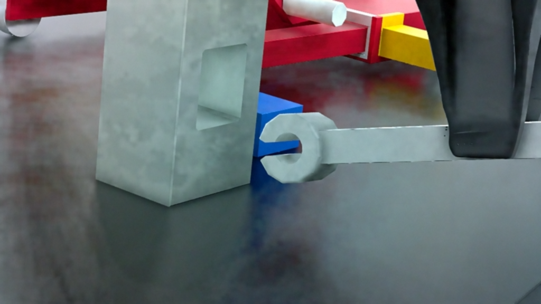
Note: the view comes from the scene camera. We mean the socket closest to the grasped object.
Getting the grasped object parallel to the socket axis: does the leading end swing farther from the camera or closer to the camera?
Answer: Farther
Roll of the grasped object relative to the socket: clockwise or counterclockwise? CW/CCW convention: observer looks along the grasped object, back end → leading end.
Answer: Clockwise
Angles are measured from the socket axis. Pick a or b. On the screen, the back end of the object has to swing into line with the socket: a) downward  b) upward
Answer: a
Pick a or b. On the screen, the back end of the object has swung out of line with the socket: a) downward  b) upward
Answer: b
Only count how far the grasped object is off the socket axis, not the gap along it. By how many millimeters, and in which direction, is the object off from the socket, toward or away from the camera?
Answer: 10.8 mm away from the camera
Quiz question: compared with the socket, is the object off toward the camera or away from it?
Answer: Away from it
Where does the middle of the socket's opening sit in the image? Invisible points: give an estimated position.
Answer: x=222, y=86
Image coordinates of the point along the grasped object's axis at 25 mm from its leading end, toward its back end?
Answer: x=332, y=146
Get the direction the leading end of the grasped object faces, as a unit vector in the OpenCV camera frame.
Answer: [-0.88, 0.03, 0.48]
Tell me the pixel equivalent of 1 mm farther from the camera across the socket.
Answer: 1.7
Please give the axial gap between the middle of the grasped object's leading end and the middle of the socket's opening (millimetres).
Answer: 22.5
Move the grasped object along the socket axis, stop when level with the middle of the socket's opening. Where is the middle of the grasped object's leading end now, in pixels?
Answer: x=225, y=133
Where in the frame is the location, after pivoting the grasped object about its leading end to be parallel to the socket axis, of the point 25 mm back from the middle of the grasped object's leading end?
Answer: x=325, y=165
